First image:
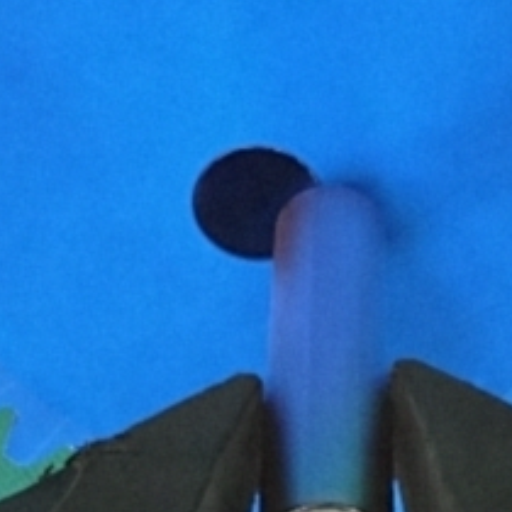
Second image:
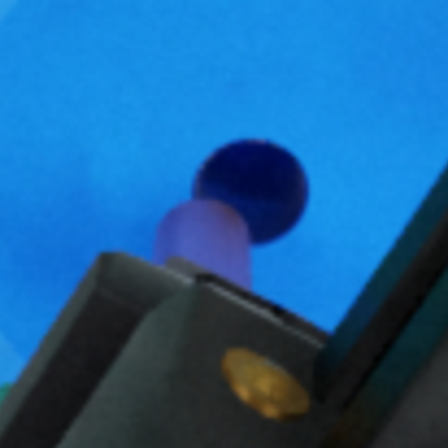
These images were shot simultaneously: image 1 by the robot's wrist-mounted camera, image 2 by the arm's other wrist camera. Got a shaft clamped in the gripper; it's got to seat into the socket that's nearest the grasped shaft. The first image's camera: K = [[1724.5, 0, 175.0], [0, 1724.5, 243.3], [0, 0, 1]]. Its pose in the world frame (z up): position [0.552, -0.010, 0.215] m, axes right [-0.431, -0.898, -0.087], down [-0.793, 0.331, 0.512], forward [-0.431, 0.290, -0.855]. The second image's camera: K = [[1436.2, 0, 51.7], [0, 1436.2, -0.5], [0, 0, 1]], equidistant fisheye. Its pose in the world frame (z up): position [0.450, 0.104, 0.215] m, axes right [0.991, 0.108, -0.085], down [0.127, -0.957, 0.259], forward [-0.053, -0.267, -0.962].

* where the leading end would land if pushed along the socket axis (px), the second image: (202, 235)
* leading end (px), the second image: (202, 241)
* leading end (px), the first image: (329, 230)
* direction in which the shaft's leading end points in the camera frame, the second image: [0.11, -0.25, 0.96]
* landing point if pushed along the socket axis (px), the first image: (330, 222)
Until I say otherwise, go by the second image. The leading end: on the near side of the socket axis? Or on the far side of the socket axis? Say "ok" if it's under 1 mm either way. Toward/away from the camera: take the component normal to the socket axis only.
far side
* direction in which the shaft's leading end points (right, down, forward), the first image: [0.08, -0.53, 0.84]
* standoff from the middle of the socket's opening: 2 mm
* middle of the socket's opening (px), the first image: (257, 204)
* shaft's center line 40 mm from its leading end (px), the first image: (326, 459)
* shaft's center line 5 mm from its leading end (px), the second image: (201, 257)
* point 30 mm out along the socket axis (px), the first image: (243, 357)
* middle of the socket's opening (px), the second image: (250, 193)
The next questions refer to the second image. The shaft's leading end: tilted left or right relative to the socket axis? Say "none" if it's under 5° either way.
none
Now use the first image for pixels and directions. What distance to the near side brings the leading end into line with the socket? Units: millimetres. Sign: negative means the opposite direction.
+2
